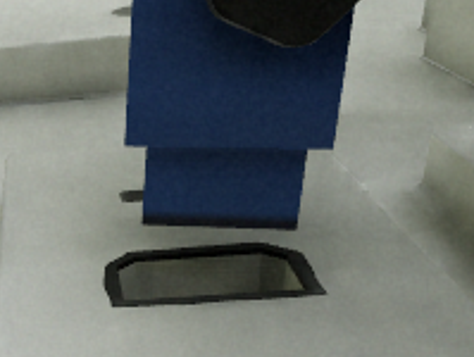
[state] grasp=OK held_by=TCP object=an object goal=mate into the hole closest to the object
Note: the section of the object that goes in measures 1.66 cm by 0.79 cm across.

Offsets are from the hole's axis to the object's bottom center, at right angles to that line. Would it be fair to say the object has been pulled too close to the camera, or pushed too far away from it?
pushed
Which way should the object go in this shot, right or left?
It should go left.
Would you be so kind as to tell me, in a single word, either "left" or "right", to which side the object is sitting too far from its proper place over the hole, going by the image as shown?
right
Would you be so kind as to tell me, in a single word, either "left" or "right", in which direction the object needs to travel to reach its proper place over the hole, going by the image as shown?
left
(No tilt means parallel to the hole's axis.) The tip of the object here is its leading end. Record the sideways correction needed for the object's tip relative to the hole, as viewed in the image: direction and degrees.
Right, 3°
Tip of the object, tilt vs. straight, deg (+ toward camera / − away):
9°
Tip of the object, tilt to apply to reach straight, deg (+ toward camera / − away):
-9°
